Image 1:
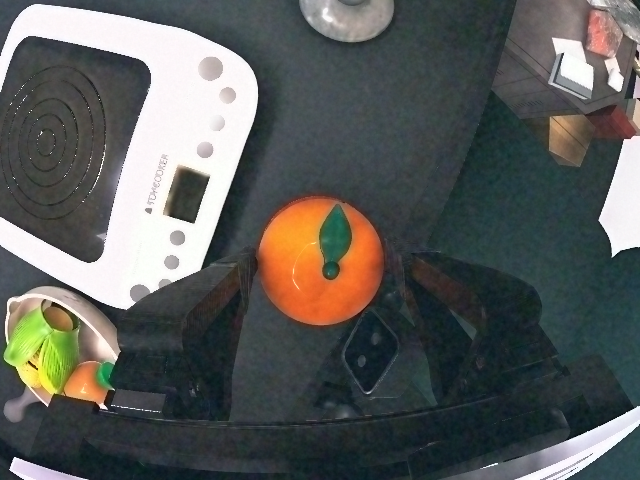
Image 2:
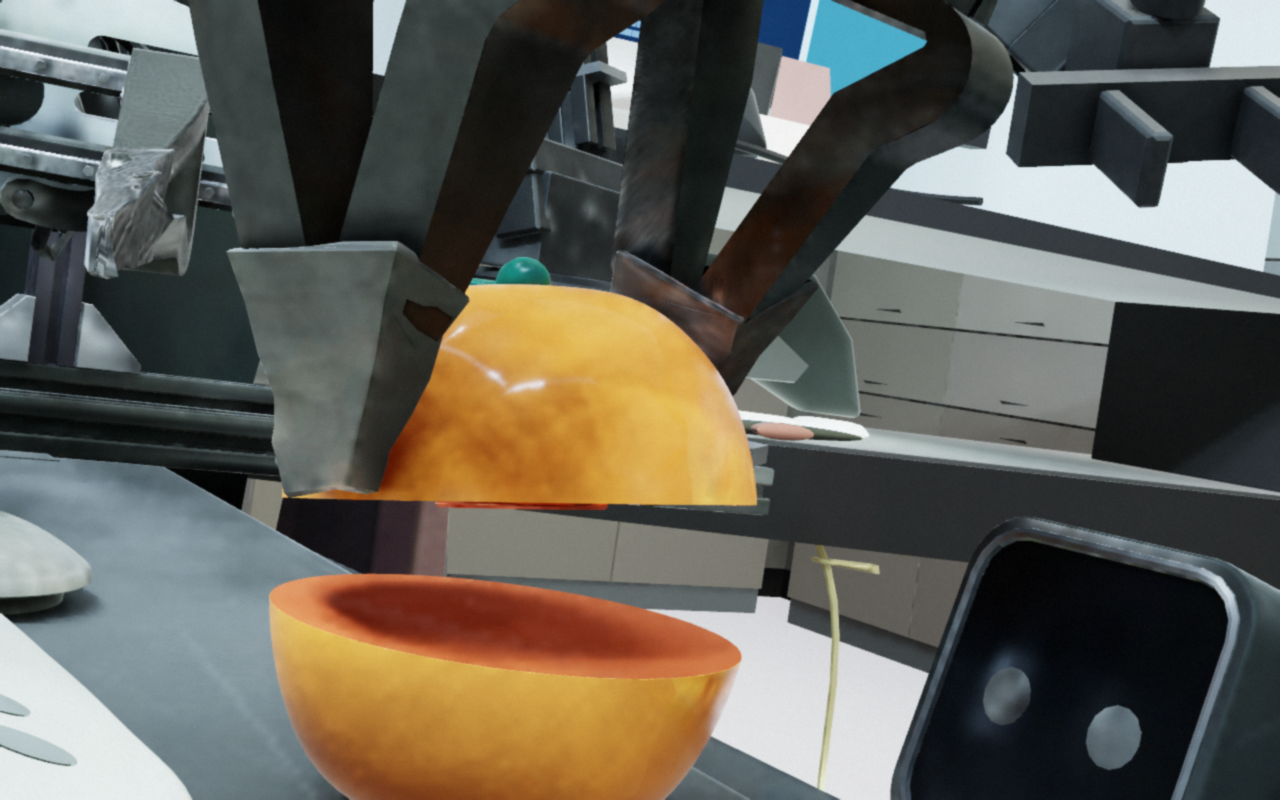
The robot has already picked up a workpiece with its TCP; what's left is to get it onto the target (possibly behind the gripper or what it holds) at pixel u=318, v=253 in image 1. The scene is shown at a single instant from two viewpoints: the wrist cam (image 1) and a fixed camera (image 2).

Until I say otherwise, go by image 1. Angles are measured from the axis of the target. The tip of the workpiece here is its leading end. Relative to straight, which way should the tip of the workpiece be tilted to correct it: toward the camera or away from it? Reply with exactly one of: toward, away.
toward
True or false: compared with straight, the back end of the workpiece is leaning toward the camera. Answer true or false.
true
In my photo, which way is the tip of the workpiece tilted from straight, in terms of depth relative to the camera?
Away from the camera
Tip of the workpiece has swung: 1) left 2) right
1
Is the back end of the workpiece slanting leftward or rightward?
It slants rightward.
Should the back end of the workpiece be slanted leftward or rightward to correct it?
It should be slanted leftward.
